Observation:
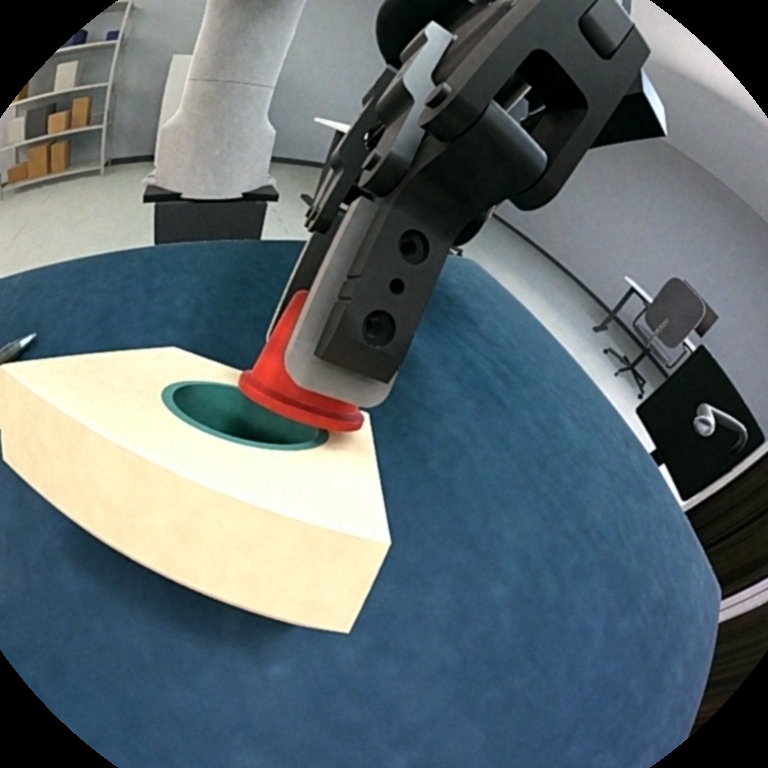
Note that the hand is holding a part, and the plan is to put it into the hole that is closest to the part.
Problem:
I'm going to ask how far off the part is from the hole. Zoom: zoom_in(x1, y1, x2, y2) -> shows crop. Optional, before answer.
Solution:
zoom_in(190, 250, 610, 670)
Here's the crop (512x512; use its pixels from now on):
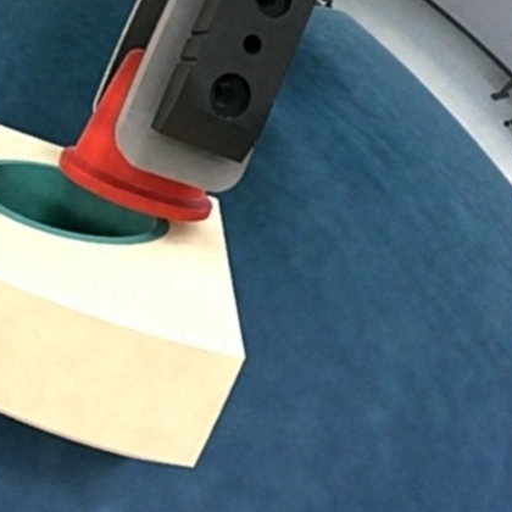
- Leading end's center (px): (134, 186)
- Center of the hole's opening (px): (68, 194)
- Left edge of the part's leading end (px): (58, 160)
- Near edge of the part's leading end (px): (135, 210)
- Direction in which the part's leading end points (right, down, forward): [-0.37, 0.93, 0.07]
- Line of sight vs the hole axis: 73°
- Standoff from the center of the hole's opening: 4.7 mm
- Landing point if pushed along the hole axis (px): (128, 207)
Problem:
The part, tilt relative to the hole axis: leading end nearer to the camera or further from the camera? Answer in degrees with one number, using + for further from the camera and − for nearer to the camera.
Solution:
-1
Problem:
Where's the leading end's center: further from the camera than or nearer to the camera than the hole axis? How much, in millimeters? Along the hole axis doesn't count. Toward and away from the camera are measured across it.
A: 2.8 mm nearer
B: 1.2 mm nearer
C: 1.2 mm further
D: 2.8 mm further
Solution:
D
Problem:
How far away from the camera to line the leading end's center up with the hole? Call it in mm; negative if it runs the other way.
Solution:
-2.8
